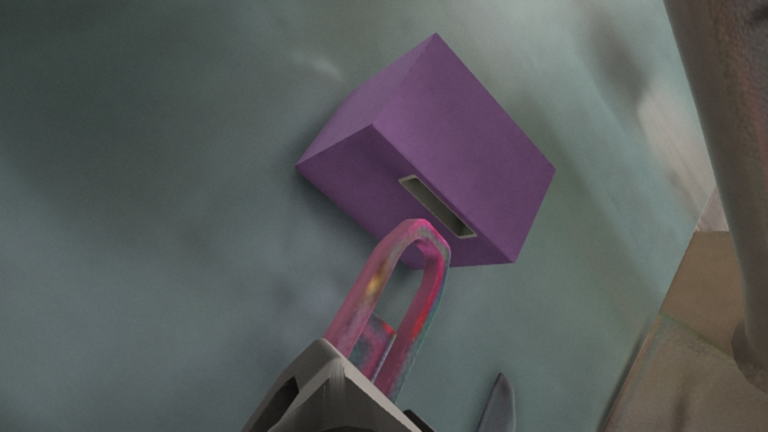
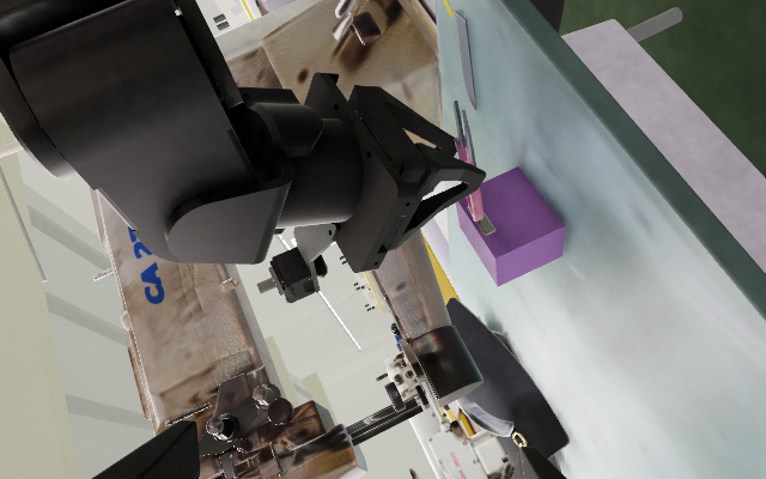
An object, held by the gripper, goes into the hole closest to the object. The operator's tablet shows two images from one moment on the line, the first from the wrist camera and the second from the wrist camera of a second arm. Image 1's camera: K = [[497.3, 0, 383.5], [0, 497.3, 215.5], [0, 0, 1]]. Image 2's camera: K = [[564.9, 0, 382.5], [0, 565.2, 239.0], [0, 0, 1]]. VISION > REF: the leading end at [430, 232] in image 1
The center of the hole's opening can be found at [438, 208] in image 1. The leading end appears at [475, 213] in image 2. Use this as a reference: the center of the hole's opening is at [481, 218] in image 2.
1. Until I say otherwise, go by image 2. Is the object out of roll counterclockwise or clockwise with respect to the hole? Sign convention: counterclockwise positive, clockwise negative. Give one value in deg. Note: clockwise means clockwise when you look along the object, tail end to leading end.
-10
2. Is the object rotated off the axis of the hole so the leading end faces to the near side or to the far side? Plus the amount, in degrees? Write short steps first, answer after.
If it were straight, the object would be seen about 36° from end-on
It's seen about 37° from end-on
Its tail end leans 37 - 36 = 1° to the far side, so its leading end points to the near side
Answer: near side, 1 degree
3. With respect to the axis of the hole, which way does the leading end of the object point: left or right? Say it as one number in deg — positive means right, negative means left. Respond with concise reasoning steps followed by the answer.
Leading end at [475, 213]
50 mm back along its center line: [468, 168]
If it were straight, that would be at [470, 168]
The difference has a component of 2.2 px left
At about 1.54 px/mm, that's 2.2 / 1.54 = 1.4 mm
Its tail end leans asin(1.4 / 50) = 2° that way, so its leading end points right
Answer: 2
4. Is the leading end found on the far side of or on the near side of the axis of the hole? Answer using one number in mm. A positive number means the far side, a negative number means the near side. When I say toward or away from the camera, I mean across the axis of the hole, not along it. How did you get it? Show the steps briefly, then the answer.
Image 2: leading end at [475, 213], hole at [481, 218]
Image 1: leading end at [430, 232], hole at [438, 208]
Let g be the gap along the axis, d the offset away from image 2's camera, and s the offset to the right in image 2
s ≈ -3.3 mm
In image 2 it looks 4.7 mm out along the axis: 0.58 g + 0.81 d + 0.01 s = 4.7
In image 1 it looks 7.4 mm out along the axis: 0.87 g + 0.38 d + 0.31 s = 7.4
Solving: g = 10.4 mm, d = -1.6 mm
Answer: -1.6
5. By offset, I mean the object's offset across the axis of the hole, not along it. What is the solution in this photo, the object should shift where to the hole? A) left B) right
B
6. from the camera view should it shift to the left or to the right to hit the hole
to the right
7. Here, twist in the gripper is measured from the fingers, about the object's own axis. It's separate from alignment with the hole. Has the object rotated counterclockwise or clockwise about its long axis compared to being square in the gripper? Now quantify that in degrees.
clockwise, 15 degrees
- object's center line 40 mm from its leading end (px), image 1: [369, 352]
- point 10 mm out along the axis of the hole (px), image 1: [424, 233]
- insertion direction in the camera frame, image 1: [0.47, -0.77, 0.43]
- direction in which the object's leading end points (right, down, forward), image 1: [0.45, -0.78, 0.44]
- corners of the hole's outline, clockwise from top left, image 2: [467, 208], [477, 203], [495, 229], [485, 234]
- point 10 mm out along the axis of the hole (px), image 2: [480, 210]
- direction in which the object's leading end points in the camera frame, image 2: [0.23, 0.56, 0.80]
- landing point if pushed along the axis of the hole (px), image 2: [476, 221]
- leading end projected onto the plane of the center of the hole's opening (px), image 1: [445, 206]
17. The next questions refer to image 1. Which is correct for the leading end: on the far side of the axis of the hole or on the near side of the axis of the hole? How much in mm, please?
near side, 3.4 mm
